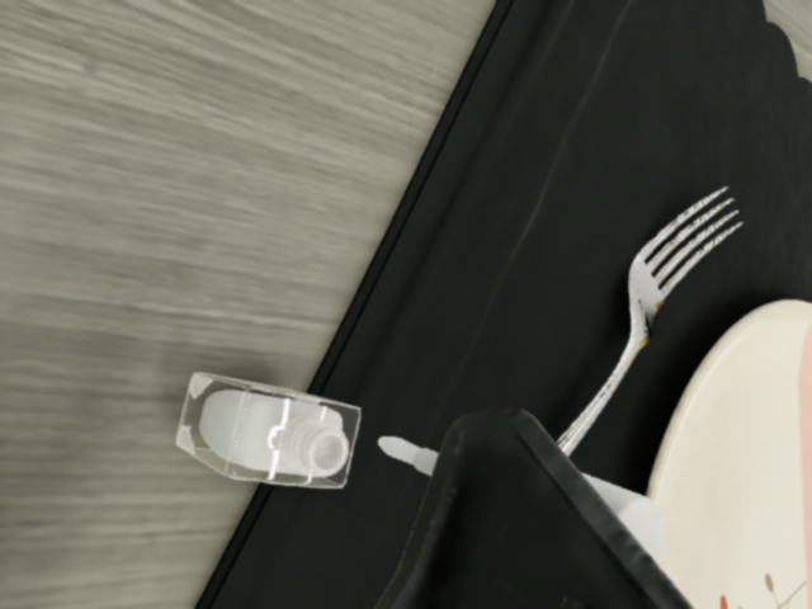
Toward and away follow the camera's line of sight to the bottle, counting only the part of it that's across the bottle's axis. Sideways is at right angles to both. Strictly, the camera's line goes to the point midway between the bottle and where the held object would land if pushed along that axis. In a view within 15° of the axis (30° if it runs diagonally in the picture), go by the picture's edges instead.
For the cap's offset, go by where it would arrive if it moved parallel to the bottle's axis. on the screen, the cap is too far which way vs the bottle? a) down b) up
b
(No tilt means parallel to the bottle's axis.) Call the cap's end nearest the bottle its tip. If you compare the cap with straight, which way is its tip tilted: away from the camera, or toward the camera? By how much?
Toward the camera, 3 degrees
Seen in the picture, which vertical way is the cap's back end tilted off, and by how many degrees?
Down, 3°
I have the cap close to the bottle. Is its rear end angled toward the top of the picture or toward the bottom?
Bottom
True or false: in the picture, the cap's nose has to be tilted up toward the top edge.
False
